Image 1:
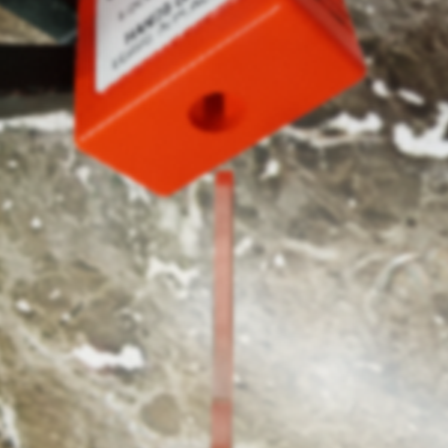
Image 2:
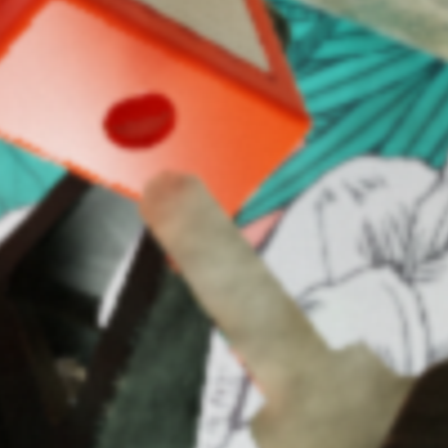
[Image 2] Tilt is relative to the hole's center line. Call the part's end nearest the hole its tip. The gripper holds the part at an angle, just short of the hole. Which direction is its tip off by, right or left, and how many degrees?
Left, 17.7 degrees

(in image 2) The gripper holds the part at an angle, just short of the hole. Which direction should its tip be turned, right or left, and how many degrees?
Right, 17.7 degrees

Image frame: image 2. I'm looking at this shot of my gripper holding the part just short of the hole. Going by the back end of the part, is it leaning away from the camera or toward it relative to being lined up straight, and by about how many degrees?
Away from the camera, 6.0°

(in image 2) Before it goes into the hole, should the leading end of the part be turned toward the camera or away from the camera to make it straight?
away
